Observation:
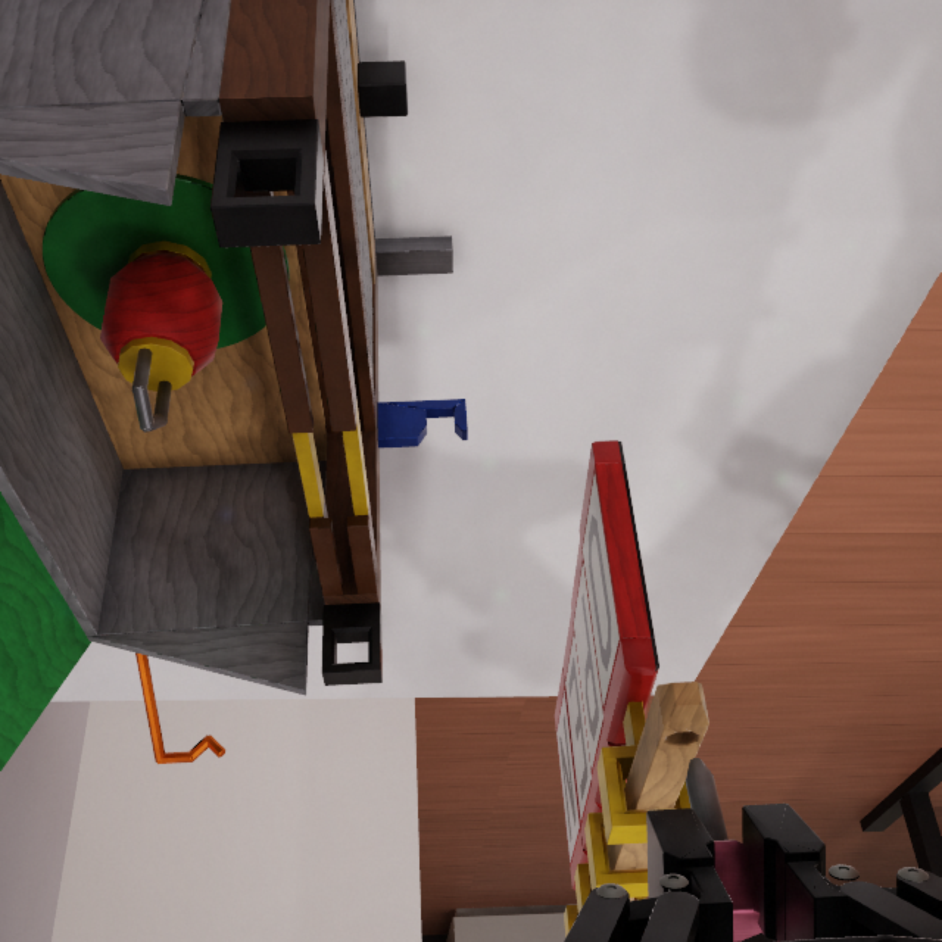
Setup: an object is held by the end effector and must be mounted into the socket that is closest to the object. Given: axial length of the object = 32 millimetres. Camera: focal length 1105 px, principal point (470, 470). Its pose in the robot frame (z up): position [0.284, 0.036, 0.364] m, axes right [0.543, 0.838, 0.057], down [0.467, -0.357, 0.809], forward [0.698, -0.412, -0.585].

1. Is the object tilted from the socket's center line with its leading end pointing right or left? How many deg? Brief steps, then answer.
Leading end at (695, 759)
20 mm back along its center line: (717, 860)
If it were straight, that would be at (714, 867)
The difference has a component of 4.0 px right
At about 5.69 px/mm, that's 4.0 / 5.69 = 0.7 mm
Its rear end leans asin(0.7 / 20) = 2° that way, so its leading end points left
Answer: 2 deg left
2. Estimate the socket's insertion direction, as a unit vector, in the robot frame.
[0.00, 0.00, -1.00]
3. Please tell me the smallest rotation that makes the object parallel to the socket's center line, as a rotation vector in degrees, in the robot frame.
[5, 7, 0]
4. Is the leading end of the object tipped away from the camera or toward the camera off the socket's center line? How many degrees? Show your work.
If it were straight, the object would be seen about 70° from end-on
It's seen about 61° from end-on
Its rear end leans 70 - 61 = 9° toward the camera, so its leading end points away from the camera
Answer: 9 deg away
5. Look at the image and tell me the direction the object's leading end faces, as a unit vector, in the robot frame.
[0.13, -0.08, -0.99]
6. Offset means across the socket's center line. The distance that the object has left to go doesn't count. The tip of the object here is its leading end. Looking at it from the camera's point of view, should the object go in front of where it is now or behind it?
behind
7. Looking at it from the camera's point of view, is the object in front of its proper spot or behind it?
front
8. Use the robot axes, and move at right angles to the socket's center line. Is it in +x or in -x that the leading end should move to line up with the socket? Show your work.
Move right ≈ -1.8 mm, along [0.34, 0.94, 0.00]
Move away from the camera ≈ 5.4 mm, along [0.94, -0.34, 0.00]
x: -1.8 × 0.34 + 5.4 × 0.94 = 4.5 mm
Answer: +x
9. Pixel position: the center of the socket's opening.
(681, 738)
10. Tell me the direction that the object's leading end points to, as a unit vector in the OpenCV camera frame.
[-0.06, -0.71, 0.70]
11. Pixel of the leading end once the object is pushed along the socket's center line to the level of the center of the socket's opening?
(689, 726)
